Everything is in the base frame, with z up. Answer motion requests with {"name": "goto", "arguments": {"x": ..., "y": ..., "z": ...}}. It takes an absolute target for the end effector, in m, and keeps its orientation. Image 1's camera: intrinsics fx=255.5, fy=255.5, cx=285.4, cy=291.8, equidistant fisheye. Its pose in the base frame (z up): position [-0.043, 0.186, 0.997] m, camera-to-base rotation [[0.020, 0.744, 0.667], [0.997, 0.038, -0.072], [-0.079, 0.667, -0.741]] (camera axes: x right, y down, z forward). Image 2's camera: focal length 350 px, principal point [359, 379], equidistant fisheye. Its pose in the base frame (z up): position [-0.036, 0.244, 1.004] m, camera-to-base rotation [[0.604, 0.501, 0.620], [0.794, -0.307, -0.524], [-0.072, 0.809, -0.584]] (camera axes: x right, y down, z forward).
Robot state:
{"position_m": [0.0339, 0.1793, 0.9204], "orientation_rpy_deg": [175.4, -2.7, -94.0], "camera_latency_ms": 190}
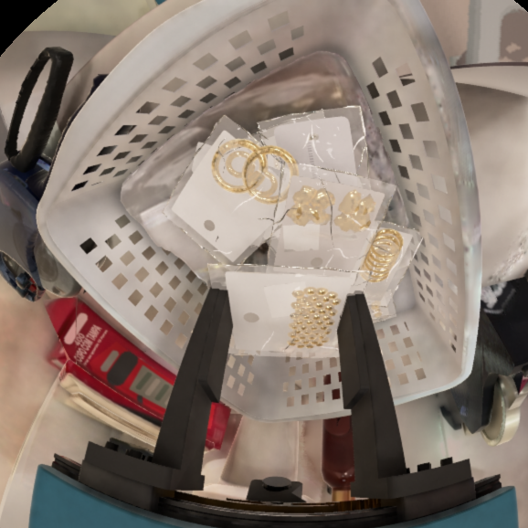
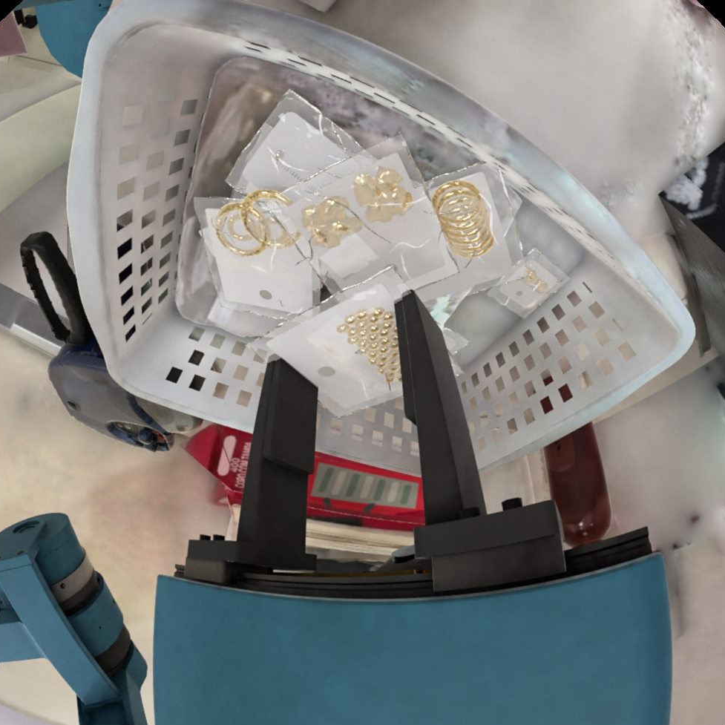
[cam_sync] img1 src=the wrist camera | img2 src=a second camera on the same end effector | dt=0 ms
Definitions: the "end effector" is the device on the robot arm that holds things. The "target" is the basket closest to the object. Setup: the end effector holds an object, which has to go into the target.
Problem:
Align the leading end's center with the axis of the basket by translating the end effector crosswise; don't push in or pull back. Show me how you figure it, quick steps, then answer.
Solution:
Now at [0.0339, 0.1793, 0.9204]
Move by [0.0113, 0.0006, 0.0000]
x: 0.0339 + 0.0113 = 0.0452
y: 0.1793 + 0.0006 = 0.1799
z: 0.9204 + 0.0000 = 0.9204
So: {"name": "goto", "arguments": {"x": 0.0452, "y": 0.1799, "z": 0.9204}}
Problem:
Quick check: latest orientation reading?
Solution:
[175.4, -2.7, -94.0]
